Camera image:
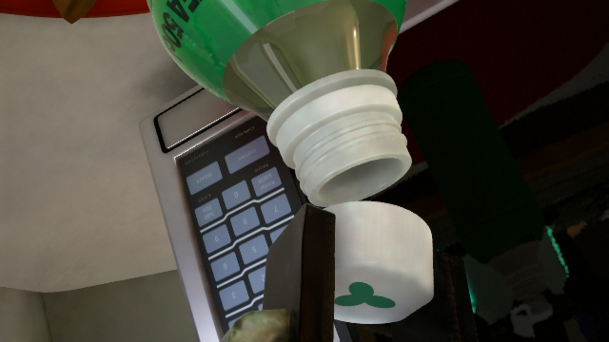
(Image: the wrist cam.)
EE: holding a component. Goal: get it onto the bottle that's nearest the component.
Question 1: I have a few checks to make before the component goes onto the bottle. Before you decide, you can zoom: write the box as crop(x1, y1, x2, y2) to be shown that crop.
crop(230, 50, 490, 310)
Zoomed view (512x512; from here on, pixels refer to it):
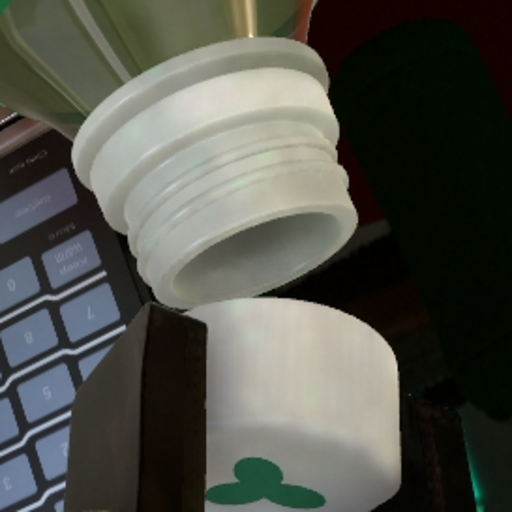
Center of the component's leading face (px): (268, 364)
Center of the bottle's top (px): (257, 260)
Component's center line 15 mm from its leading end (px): (265, 478)
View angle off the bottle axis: 71°
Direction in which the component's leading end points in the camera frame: [0.08, -0.80, 0.59]
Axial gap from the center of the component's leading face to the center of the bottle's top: 9.7 mm
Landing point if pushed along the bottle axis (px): (239, 293)

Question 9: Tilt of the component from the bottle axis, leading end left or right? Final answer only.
Right

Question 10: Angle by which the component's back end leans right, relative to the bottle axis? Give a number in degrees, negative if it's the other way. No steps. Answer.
-20

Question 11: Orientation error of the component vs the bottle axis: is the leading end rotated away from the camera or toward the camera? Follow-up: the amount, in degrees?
Away, 18°

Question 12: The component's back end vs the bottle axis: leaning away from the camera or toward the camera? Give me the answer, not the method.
Toward

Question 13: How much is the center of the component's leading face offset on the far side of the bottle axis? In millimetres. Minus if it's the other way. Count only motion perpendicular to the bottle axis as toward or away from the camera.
8.7

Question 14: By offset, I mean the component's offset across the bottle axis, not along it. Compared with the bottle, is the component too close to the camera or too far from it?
Too far

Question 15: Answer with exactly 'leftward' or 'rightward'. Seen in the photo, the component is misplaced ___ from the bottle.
leftward

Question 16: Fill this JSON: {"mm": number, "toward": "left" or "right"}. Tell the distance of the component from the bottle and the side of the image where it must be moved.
{"mm": 3.4, "toward": "right"}
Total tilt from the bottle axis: 27°
